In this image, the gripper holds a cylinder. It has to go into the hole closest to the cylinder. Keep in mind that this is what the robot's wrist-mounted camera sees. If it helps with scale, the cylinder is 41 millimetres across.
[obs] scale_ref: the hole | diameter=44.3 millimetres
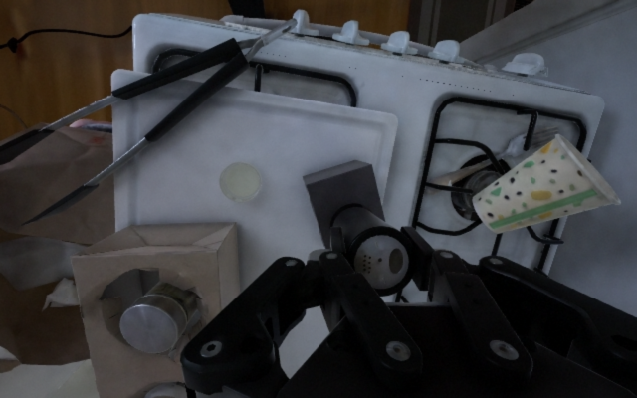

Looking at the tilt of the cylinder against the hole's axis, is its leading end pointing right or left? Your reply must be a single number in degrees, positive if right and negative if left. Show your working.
Leading end at (355, 230)
50 mm back along its center line: (365, 243)
If it were straight, that would be at (374, 254)
The difference has a component of 9.0 px left
At about 1.41 px/mm, that's 9.0 / 1.41 = 6.4 mm
Its back end leans asin(6.4 / 50) = 7° that way, so its leading end points right
So: 7
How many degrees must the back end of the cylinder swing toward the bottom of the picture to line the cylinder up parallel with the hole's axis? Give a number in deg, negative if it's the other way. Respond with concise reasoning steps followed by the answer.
Leading end at (355, 230)
50 mm back along its center line: (365, 243)
If it were straight, that would be at (374, 254)
The difference has a component of 10.4 px toward the top of the picture
At about 1.35 px/mm, that's 10.4 / 1.35 = 7.7 mm
Its back end leans asin(7.7 / 50) = 9° that way, so its leading end points toward the bottom of the picture
So: 9
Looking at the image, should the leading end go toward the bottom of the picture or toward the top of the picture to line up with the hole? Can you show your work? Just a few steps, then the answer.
Leading end at (355, 230), hole at (353, 226)
Gap along the axis ≈ 14.2 mm
Pushed straight in, it lands at (351, 224)
Its miss has a component of 1.5 px toward the top of the picture
Scale that way ≈ 1.02 px/mm
Offset = 1.5 / 1.02 = 1.5 mm
So: Down
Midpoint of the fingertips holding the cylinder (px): (369, 239)
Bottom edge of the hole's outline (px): (352, 248)
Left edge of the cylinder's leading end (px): (332, 230)
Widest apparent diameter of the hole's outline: 47 px
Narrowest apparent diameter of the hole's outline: 44 px
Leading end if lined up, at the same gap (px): (357, 231)
